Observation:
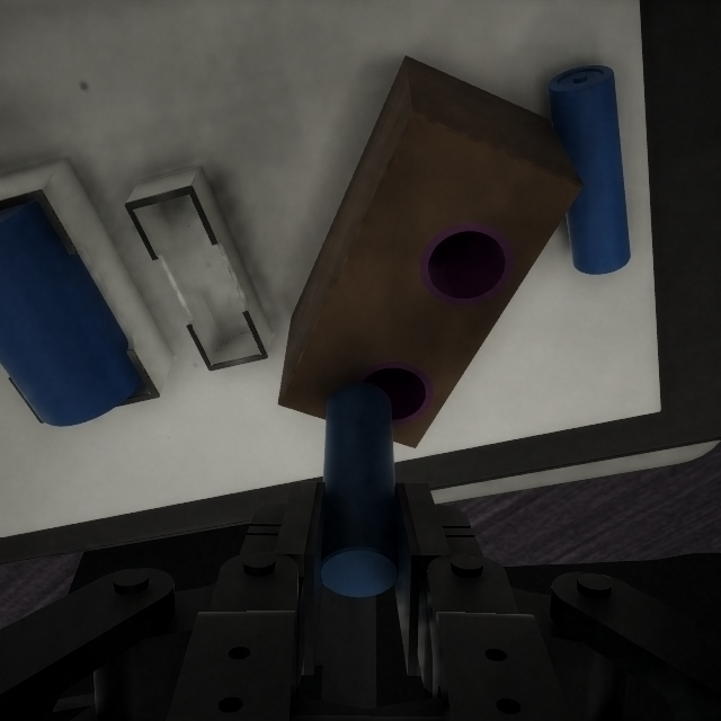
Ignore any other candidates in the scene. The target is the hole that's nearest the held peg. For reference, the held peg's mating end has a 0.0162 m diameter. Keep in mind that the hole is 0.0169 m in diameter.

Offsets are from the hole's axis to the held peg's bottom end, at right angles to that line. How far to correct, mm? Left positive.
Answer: -8.3 mm
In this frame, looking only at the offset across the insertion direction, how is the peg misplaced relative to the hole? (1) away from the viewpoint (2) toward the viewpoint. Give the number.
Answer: 1
